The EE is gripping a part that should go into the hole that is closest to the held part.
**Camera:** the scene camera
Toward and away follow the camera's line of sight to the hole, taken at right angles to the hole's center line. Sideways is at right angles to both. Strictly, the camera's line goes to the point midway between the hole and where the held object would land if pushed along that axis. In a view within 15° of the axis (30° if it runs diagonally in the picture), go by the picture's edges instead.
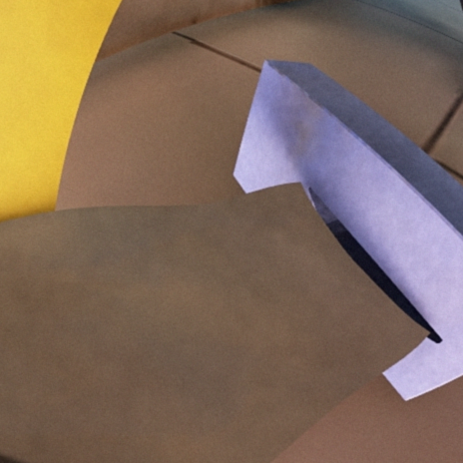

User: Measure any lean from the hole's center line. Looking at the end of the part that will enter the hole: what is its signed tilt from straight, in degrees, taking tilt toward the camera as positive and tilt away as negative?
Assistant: -7°

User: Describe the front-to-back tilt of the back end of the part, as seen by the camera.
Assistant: Leaning toward the camera

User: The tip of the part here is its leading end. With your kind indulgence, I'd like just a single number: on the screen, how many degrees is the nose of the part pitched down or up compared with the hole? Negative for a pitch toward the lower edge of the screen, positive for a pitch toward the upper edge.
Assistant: -3°

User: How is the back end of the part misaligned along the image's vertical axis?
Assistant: Tilted up

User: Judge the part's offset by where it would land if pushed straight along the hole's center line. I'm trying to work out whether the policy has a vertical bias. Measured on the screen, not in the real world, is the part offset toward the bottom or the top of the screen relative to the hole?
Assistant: Top
